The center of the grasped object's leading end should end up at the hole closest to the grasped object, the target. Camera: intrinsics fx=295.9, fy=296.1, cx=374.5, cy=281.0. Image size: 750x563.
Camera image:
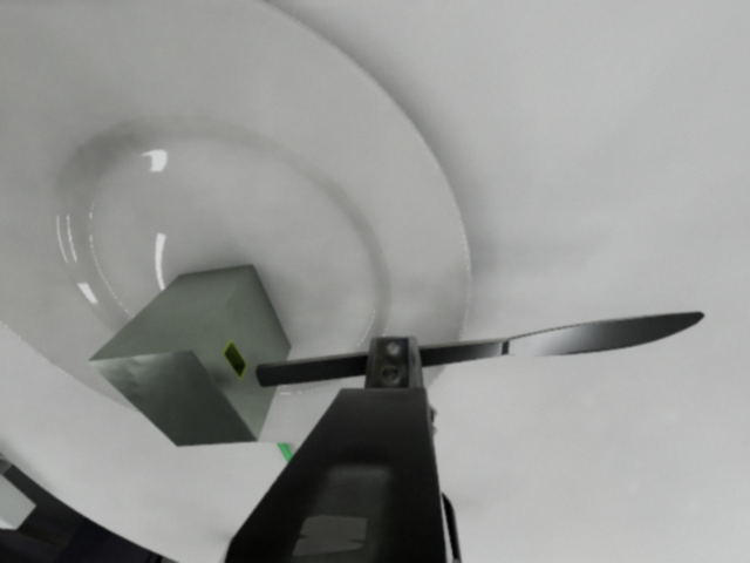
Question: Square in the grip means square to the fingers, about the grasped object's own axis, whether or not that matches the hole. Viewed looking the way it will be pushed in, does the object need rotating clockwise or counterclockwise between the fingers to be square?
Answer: counterclockwise

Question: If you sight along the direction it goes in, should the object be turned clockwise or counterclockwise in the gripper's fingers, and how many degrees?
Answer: Counterclockwise, 9 degrees

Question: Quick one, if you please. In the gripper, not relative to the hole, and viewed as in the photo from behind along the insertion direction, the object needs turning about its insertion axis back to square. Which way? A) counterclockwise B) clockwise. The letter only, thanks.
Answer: A

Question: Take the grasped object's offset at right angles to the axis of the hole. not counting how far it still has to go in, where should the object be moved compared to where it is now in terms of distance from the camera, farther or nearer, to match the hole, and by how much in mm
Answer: nearer, 5.4 mm

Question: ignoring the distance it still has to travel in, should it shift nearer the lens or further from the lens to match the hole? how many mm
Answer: nearer the lens, 5.4 mm

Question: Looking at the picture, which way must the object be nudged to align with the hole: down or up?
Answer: Up

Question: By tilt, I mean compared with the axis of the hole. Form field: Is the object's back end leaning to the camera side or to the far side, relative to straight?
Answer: The back end leans 7° to the far side.

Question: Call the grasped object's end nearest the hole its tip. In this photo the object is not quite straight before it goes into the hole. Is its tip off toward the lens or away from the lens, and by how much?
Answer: Toward the lens, 7°

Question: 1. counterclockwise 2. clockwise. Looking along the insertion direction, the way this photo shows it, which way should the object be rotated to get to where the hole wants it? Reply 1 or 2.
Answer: 1

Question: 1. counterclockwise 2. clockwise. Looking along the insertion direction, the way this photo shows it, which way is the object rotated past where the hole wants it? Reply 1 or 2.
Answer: 2
